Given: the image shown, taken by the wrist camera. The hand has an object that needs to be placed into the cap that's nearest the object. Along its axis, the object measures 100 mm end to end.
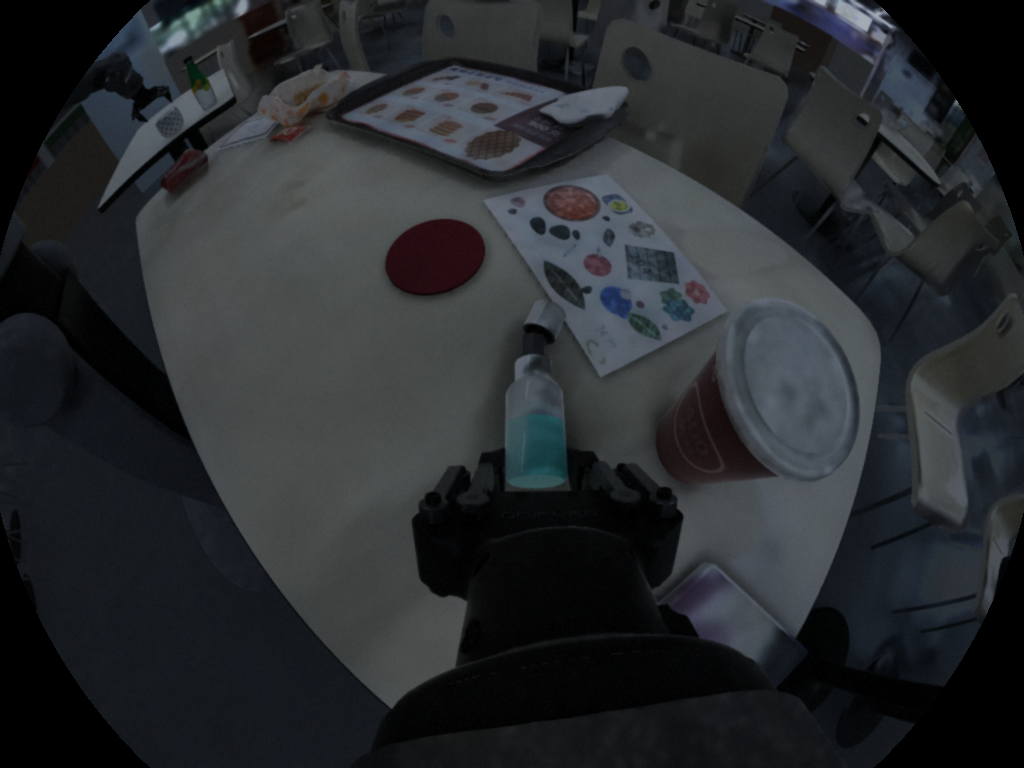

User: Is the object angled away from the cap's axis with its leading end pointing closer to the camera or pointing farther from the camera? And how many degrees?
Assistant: 13° farther
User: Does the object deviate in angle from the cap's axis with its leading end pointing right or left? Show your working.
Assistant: Leading end at (532, 340)
50 mm back along its center line: (534, 405)
If it were straight, that would be at (502, 402)
The difference has a component of 29.6 px right
At about 1.56 px/mm, that's 29.6 / 1.56 = 19.0 mm
Its back end leans asin(19.0 / 50) = 22° that way, so its leading end points left
Answer: Left
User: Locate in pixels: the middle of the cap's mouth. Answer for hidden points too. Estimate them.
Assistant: (538, 334)
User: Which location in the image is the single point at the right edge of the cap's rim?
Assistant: (552, 340)
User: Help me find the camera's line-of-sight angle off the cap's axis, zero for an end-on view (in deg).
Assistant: 62
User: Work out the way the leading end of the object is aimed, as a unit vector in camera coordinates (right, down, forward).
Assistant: [0.00, -0.87, 0.49]
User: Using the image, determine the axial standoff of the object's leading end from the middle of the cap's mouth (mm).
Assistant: 6.9
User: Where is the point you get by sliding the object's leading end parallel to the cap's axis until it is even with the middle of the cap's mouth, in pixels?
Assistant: (536, 333)
